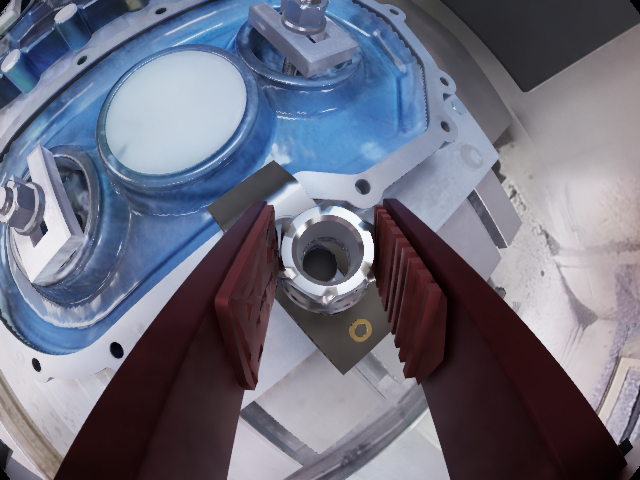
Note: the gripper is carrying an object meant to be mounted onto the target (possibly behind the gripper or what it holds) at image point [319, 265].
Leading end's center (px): (325, 264)
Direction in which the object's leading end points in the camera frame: [0.00, 0.23, 0.97]
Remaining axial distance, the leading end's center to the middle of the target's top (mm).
Unclear when looking along the axis: about 3 to 14 mm. A look from the side would help.
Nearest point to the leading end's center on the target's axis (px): (324, 265)
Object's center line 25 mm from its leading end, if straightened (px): (352, 261)
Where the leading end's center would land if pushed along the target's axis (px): (321, 265)
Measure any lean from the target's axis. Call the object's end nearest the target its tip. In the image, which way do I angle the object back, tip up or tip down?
Tip up
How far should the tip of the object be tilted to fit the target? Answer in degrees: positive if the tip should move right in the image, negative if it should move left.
-13°
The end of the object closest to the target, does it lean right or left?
It leans right.
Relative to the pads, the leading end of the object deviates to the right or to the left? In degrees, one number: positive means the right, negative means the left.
0
